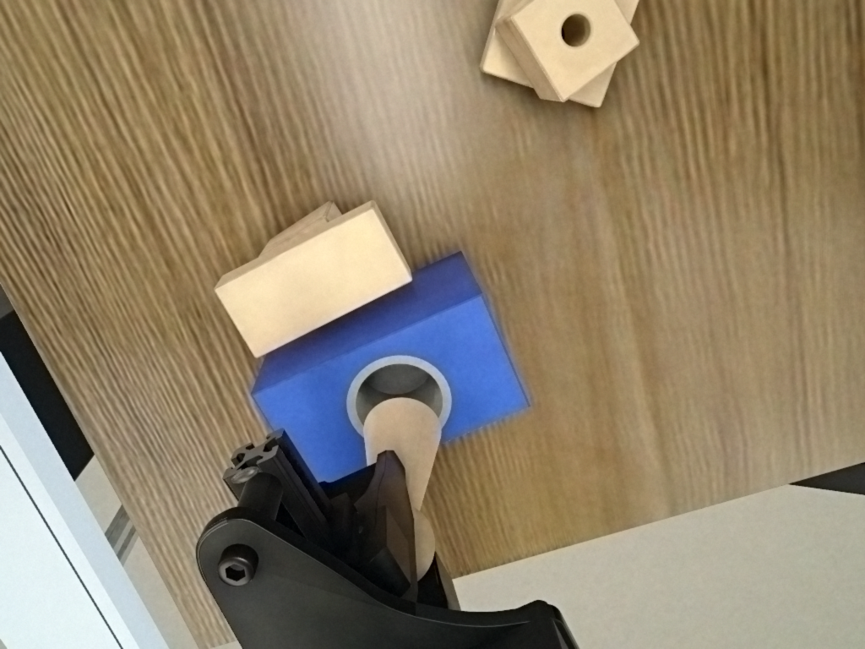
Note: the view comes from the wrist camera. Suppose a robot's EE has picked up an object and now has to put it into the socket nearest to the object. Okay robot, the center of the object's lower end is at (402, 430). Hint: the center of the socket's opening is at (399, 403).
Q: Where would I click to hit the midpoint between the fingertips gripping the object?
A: (382, 521)
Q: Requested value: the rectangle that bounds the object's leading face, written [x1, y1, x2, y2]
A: [363, 396, 441, 462]
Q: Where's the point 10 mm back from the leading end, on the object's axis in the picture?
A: (401, 448)
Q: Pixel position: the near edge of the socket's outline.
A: (396, 363)
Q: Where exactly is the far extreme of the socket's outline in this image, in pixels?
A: (402, 441)
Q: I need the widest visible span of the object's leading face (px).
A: 78
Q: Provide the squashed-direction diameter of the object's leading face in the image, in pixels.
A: 65
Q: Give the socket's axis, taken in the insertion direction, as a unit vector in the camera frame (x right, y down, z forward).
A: [-0.08, -0.35, 0.93]
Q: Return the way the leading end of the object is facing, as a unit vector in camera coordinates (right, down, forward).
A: [0.00, -0.41, 0.91]
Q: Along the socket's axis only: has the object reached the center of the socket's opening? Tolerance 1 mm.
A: no
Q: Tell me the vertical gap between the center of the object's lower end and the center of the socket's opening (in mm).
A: 17
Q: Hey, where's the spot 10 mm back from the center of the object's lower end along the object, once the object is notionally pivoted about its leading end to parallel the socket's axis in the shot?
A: (403, 447)
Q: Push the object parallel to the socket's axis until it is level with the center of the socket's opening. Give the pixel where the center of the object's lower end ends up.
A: (400, 404)
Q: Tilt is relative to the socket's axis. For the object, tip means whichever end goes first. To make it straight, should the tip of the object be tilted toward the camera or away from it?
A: The tip should be tilted 3° away from the camera.
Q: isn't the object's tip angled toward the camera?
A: yes
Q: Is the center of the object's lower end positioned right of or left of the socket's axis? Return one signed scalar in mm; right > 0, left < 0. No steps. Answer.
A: 0
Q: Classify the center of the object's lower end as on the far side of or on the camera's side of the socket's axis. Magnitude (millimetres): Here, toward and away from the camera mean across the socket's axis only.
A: 0 mm
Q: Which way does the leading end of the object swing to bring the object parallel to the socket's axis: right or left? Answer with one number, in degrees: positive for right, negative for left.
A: -5
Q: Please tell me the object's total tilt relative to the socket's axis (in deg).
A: 6
